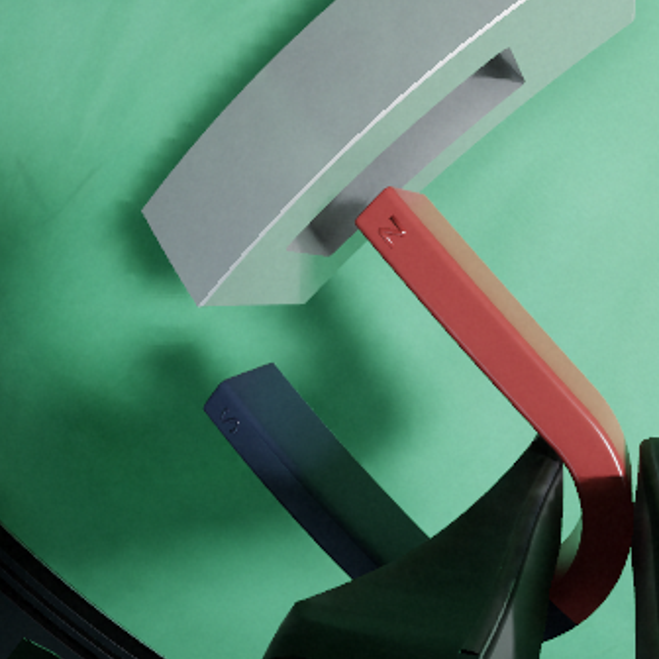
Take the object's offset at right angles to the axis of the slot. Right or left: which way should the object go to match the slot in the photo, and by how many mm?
Right, 33.2 mm
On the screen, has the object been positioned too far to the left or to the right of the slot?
It has been positioned too far to the left.
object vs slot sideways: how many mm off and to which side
33.2 mm, left
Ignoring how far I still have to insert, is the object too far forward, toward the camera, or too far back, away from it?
It's too far forward.
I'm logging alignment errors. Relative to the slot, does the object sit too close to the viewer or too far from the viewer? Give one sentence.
It sits too close to the viewer.
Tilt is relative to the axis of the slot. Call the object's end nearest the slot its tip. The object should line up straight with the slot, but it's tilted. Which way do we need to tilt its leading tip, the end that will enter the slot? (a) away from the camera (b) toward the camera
a
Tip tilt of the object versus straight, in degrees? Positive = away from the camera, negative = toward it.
-3°
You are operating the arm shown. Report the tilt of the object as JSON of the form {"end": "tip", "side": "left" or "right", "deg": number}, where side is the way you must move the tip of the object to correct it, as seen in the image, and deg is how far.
{"end": "tip", "side": "right", "deg": 2}
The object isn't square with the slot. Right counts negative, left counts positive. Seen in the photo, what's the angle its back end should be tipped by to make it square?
2°
